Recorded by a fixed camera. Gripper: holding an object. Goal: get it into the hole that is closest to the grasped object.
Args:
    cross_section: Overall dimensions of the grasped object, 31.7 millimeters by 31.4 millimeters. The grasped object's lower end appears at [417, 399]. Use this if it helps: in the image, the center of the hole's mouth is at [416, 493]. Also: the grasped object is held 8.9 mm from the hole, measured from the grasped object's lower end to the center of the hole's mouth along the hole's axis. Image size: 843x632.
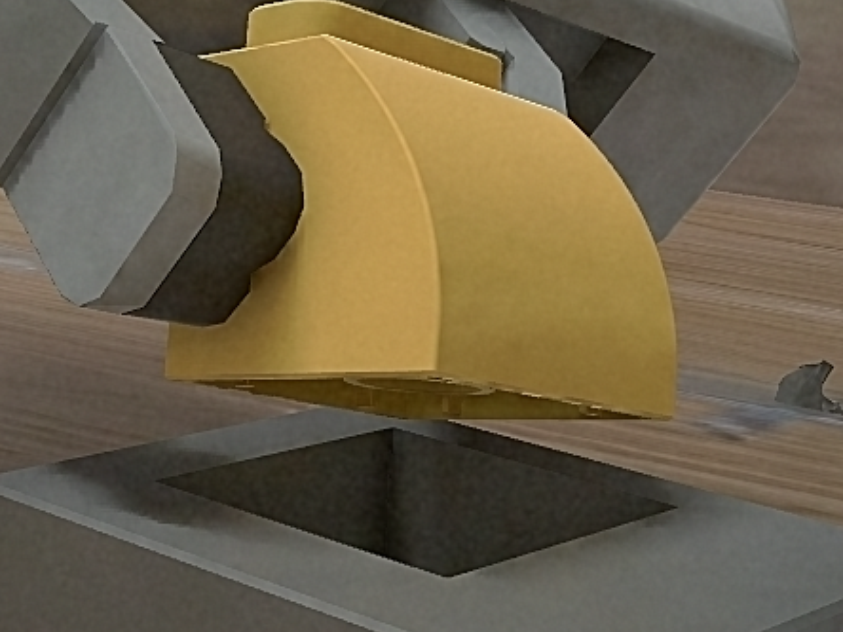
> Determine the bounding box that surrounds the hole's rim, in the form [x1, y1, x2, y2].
[152, 427, 679, 578]
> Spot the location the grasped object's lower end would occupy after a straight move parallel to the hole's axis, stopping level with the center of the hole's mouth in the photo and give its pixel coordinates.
[410, 498]
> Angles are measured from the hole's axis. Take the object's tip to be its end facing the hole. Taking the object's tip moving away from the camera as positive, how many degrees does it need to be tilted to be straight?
19°
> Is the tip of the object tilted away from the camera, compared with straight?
No
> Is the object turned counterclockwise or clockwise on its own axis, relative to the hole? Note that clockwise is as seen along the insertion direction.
clockwise
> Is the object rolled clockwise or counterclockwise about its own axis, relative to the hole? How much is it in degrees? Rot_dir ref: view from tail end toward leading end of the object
clockwise, 4°
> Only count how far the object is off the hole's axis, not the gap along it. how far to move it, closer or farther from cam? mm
farther, 1.6 mm
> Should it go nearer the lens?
No
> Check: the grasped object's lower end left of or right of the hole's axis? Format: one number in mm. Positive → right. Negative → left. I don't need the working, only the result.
-0.6
